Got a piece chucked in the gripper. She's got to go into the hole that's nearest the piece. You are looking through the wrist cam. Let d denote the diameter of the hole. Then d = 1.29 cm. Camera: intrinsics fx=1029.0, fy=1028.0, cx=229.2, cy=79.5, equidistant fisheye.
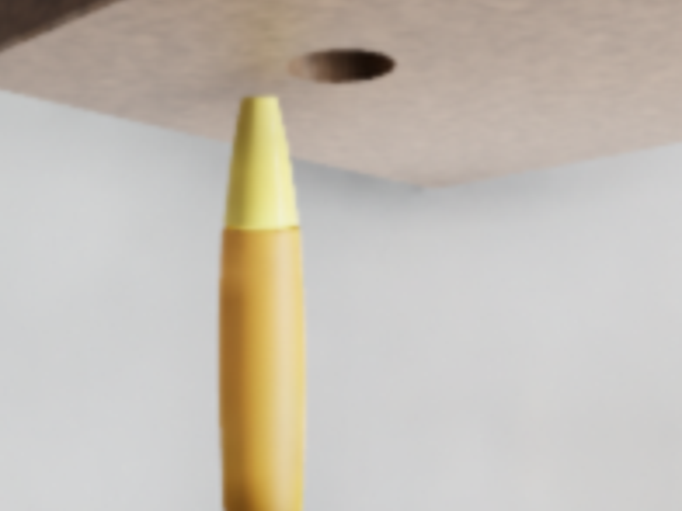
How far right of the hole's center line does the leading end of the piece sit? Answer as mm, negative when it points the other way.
-10

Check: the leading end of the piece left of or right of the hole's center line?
left

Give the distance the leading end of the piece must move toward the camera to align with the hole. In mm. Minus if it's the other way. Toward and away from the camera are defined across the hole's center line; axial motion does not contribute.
4

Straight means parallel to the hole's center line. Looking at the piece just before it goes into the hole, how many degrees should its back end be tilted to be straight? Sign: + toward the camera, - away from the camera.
+14.1°

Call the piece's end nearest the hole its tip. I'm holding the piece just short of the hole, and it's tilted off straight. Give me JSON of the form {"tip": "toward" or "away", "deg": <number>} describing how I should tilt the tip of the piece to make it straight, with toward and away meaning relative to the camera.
{"tip": "away", "deg": 14.1}
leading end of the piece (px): (259, 96)
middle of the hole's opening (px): (340, 67)
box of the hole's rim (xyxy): [285, 49, 395, 83]
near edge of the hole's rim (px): (342, 49)
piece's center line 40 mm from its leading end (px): (262, 422)
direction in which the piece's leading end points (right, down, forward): [-0.01, -1.00, 0.05]
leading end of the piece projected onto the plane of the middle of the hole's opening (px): (259, 78)
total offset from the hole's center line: 10 mm
